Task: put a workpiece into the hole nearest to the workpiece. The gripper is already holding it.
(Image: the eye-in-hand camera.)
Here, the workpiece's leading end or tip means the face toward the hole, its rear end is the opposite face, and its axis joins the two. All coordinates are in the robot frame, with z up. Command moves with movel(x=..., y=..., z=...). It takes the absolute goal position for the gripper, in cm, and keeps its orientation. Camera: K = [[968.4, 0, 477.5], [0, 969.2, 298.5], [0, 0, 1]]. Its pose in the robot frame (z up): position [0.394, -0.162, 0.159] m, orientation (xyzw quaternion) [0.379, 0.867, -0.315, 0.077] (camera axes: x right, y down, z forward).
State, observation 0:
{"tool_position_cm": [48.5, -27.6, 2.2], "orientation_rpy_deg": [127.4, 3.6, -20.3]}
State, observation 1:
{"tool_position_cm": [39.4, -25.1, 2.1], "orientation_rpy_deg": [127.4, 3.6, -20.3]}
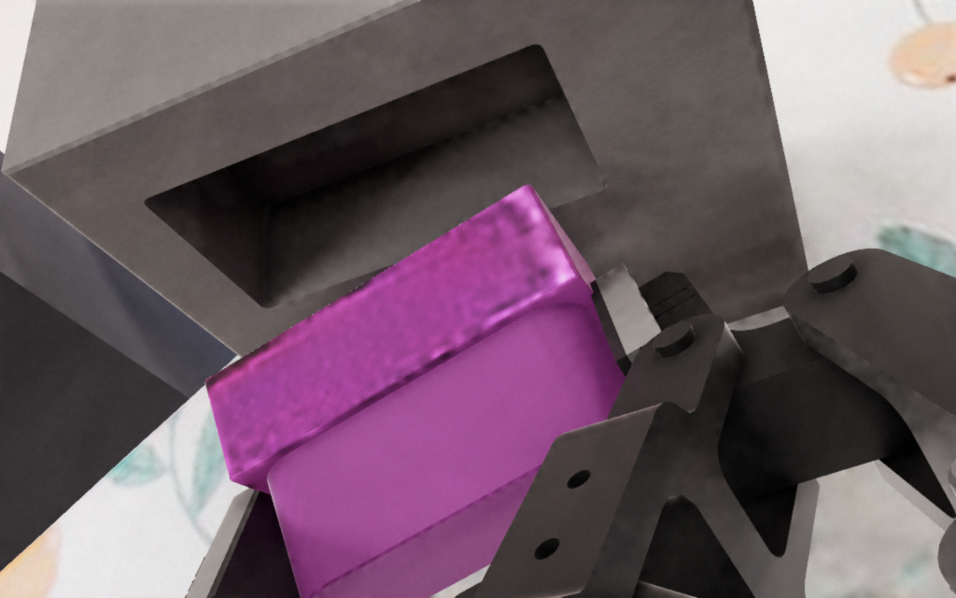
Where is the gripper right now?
[39.4, -25.1, 2.1]
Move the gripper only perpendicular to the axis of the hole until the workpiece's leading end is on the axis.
movel(x=38.8, y=-24.7, z=4.1)
